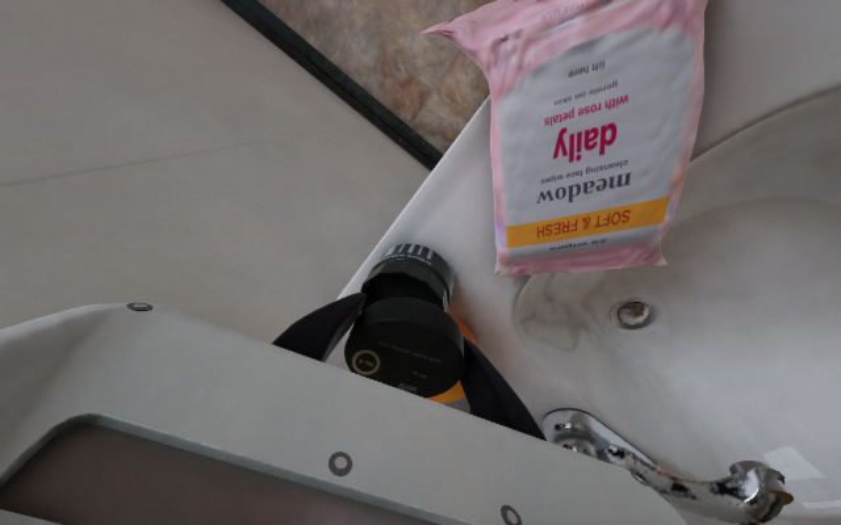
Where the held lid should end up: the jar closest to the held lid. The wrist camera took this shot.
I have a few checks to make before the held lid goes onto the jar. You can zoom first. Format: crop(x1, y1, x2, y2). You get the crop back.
crop(310, 220, 520, 430)
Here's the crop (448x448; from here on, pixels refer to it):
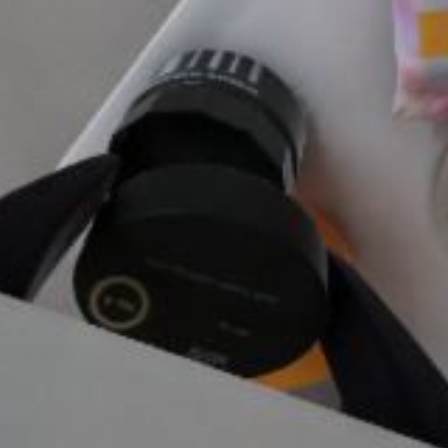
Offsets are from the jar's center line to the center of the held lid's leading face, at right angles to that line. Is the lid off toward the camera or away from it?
away
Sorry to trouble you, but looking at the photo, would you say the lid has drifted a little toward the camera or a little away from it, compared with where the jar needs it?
away
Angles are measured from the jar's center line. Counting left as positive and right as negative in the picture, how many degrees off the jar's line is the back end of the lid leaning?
-7°
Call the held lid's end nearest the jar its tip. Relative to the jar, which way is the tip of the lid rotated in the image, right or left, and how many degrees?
Left, 7 degrees
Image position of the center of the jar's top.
(192, 191)
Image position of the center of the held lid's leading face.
(207, 254)
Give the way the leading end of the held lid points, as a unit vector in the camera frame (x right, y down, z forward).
[0.10, -0.52, 0.85]
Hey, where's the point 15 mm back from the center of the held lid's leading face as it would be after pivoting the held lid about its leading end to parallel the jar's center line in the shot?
(194, 292)
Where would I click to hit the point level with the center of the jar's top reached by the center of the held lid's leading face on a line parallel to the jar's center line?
(223, 208)
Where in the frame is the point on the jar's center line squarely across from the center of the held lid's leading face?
(173, 235)
